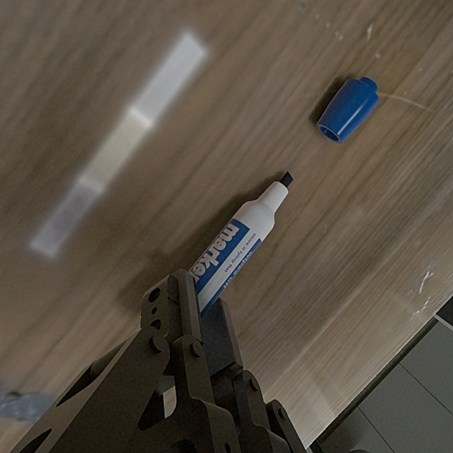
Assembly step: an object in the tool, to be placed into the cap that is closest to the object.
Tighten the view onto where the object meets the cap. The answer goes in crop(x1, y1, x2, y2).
crop(230, 90, 380, 240)
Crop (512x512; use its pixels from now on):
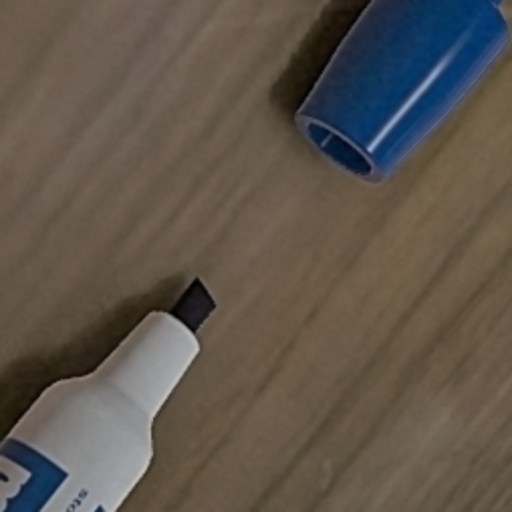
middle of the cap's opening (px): (338, 149)
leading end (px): (206, 281)
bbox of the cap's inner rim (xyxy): [307, 124, 370, 174]
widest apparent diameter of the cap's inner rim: 77 px
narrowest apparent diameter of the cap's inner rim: 21 px
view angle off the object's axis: 68 degrees
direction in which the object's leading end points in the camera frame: [0.62, -0.77, 0.15]
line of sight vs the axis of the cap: 76 degrees
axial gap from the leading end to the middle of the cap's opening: 25 mm
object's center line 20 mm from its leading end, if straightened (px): (119, 391)
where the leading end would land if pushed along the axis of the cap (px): (317, 141)

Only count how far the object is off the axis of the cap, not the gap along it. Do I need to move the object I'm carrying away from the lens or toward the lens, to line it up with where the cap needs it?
I need to move it toward the lens.

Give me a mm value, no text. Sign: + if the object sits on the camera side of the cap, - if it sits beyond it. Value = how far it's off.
-3

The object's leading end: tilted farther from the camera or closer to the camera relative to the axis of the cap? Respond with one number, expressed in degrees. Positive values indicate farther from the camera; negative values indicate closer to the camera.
17

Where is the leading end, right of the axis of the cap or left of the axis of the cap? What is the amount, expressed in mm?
3 mm left
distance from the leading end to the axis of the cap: 4 mm
